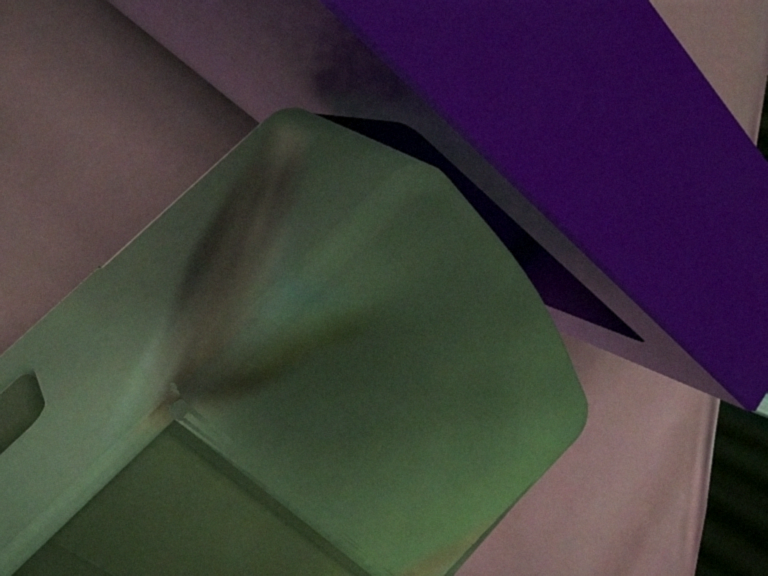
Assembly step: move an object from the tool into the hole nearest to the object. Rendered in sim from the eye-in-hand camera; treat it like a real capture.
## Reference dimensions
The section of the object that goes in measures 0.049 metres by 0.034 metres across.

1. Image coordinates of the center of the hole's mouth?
[465, 225]

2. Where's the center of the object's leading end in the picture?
[459, 246]

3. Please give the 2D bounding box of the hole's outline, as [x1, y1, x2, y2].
[288, 110, 650, 345]

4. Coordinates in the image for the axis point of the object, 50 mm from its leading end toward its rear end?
[174, 526]

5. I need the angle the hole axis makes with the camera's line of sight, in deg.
78°

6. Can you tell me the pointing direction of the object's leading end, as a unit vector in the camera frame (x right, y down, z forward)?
[0.71, -0.69, 0.13]

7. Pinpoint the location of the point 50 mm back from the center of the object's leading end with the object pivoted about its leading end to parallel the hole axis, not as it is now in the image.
[241, 575]

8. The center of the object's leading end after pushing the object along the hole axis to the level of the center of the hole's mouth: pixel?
[480, 215]

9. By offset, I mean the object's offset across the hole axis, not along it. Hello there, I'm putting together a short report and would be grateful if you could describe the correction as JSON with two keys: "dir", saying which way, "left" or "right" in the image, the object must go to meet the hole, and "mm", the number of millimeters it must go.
{"dir": "left", "mm": 1}

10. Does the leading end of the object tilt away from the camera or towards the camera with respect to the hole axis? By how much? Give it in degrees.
Away, 4°

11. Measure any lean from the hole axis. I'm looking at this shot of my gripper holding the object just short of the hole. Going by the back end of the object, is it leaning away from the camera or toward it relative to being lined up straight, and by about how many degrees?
Toward the camera, 4°

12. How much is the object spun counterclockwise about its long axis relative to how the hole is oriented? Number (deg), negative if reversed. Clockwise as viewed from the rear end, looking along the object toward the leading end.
-8

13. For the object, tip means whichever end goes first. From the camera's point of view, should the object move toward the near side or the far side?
Toward the far side.

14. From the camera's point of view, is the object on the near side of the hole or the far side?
The near side.
